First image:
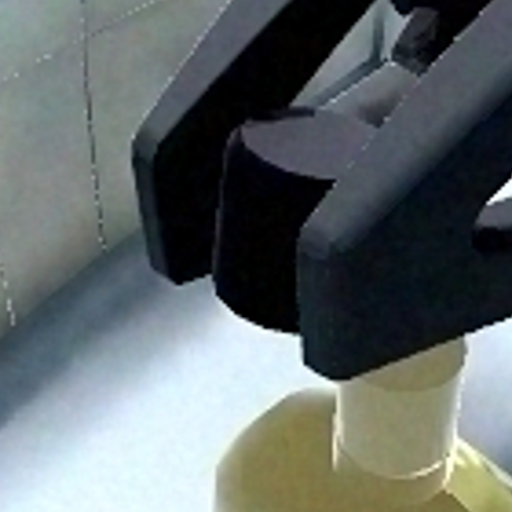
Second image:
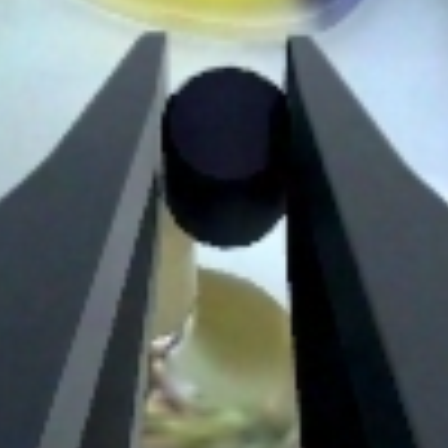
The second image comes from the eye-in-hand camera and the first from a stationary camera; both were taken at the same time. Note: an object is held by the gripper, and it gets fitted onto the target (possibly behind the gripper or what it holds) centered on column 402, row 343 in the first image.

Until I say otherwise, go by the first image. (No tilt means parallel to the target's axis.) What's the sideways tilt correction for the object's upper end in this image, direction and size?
Left, 6°
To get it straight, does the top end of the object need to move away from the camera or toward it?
Toward
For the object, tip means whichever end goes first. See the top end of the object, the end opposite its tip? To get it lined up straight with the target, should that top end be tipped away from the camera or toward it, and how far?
Toward the camera, 9 degrees.
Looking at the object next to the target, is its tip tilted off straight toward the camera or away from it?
Its tip is tilted off toward the camera.
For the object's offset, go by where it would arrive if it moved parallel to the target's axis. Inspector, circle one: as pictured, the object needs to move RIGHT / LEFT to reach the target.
Right
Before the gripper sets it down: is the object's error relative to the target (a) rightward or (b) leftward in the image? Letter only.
b
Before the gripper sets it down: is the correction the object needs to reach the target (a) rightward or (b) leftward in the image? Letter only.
a
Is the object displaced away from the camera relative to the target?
Yes
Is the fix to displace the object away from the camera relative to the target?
No
